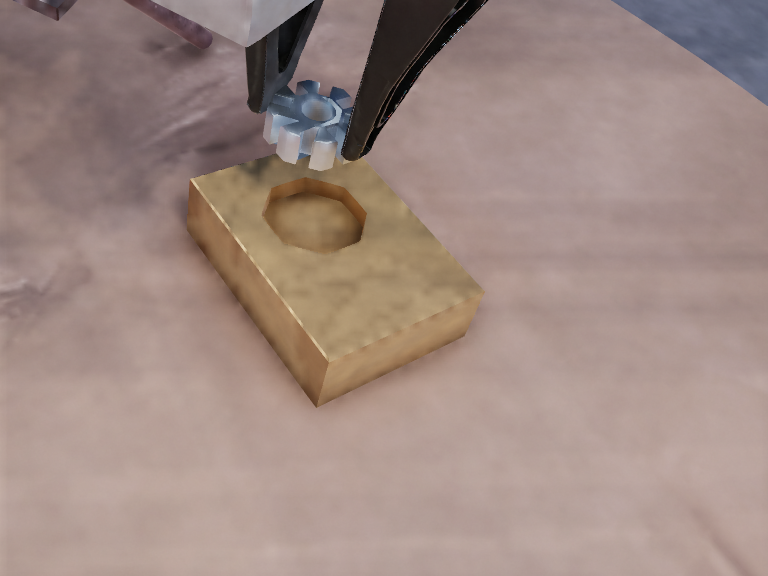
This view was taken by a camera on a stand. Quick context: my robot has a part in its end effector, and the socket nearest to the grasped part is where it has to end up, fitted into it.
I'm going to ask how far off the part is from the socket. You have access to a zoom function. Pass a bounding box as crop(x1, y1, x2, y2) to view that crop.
crop(210, 80, 450, 320)
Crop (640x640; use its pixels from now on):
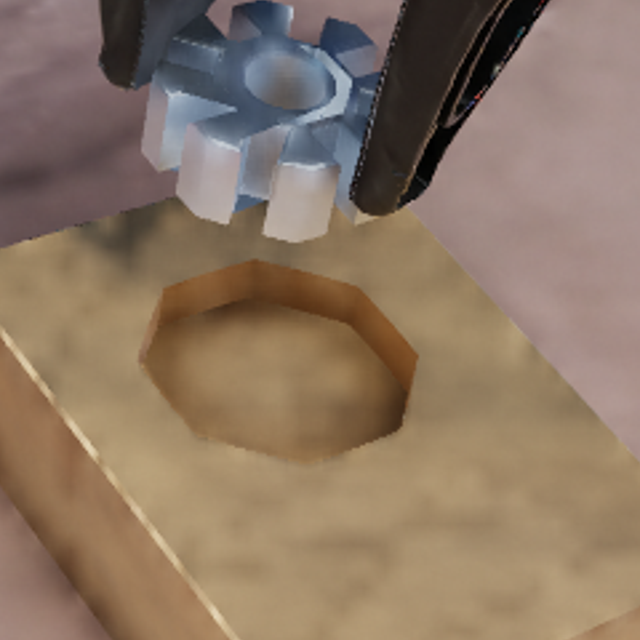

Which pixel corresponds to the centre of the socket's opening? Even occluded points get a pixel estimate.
[280, 358]

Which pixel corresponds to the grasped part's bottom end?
[271, 156]

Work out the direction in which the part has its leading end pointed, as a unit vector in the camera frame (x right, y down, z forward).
[-0.22, 0.64, 0.73]

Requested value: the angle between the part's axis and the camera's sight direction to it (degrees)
51

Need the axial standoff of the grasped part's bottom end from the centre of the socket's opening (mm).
25.4

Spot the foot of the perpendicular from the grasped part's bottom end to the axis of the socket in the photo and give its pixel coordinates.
[311, 211]

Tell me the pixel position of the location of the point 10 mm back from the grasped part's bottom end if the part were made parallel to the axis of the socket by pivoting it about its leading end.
[283, 92]

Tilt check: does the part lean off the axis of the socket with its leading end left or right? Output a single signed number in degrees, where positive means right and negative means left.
0

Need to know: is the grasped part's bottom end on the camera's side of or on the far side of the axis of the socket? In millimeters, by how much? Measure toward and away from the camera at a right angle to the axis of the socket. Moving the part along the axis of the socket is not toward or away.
8.8 mm to the far side

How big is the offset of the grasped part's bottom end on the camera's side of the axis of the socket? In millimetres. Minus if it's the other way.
-8.8

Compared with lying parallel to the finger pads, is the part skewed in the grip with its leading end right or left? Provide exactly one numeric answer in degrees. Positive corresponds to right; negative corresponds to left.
1
